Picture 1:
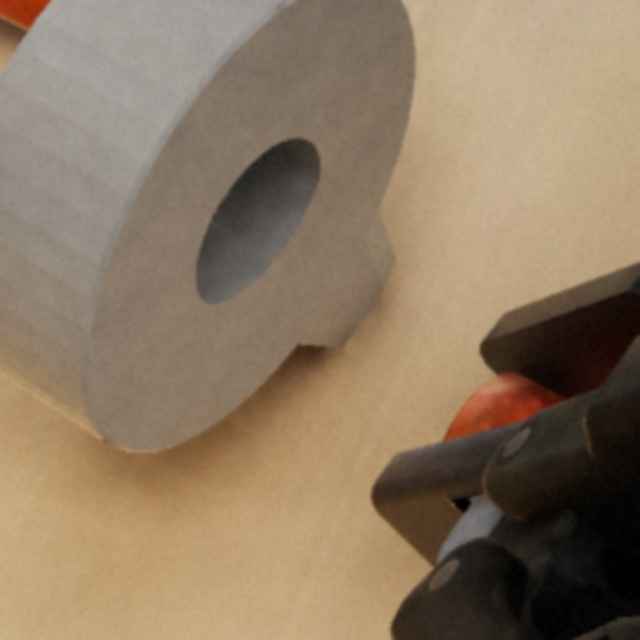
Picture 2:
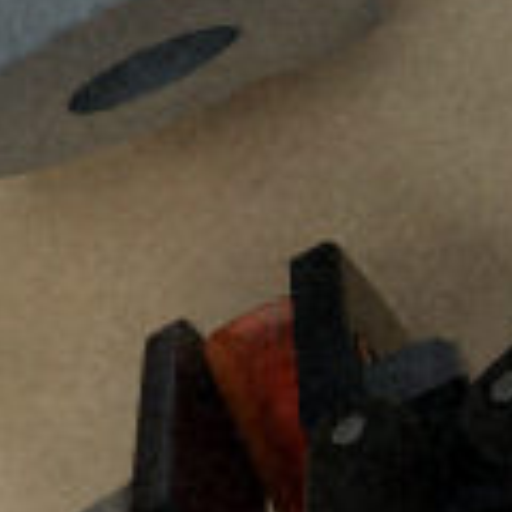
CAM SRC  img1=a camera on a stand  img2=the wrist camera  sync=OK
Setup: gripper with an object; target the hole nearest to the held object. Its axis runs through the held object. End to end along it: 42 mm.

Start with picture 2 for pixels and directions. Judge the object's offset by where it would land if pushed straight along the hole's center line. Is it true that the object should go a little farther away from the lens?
No
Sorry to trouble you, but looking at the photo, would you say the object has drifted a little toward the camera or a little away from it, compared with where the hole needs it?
away
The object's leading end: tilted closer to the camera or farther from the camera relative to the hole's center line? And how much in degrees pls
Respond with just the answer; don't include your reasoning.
Farther, 6 degrees
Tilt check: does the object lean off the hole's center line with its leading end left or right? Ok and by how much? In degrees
Right, 1 degree
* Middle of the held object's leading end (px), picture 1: (477,440)
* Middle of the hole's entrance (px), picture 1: (259,219)
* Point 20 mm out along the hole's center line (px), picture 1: (396,298)
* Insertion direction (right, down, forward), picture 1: [-0.75, -0.44, 0.50]
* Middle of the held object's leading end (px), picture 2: (268,315)
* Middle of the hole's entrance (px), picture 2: (155,69)
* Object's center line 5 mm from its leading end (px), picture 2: (283,348)
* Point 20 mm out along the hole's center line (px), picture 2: (220,209)
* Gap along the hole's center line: 33 mm
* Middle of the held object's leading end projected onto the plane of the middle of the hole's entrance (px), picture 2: (165,93)
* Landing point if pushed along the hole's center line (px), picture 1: (250,305)
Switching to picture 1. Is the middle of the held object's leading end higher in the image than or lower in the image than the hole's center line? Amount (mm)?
Lower, 10 mm
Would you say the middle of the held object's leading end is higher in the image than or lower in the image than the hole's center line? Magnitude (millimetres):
Lower, 10 mm
